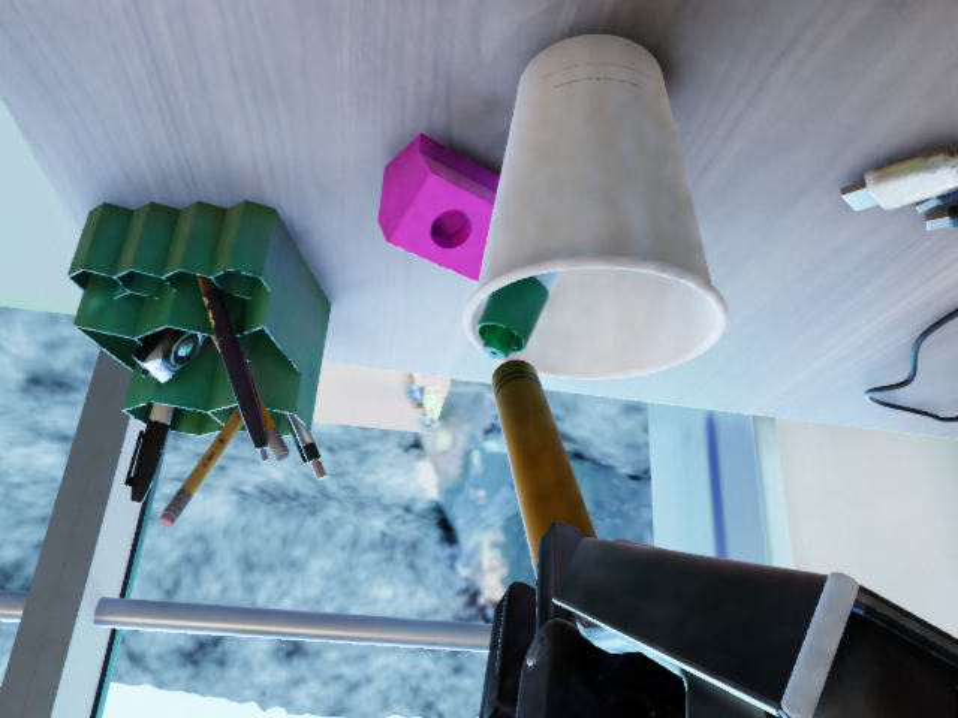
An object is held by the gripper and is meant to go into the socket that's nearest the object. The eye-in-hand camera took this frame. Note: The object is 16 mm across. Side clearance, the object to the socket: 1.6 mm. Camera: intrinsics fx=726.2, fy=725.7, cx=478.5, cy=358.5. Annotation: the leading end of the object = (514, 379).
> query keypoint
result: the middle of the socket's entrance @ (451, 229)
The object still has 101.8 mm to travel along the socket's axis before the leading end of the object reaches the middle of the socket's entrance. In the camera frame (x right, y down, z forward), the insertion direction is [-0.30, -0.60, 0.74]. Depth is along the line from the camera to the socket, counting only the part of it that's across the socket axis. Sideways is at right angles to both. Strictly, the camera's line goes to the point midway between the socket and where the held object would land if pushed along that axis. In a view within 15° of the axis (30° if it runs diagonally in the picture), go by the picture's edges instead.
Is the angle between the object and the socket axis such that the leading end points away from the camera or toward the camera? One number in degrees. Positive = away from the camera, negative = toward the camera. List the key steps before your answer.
If it were straight, the object would be seen about 45° from end-on
It's seen about 29° from end-on
Its tail end leans 45 - 29 = 16° toward the camera, so its leading end points away from the camera
=> 16
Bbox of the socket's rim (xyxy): [430, 209, 472, 248]
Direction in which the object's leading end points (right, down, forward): [-0.09, -0.44, 0.90]
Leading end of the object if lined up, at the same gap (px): (533, 370)
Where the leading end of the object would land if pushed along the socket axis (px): (436, 236)
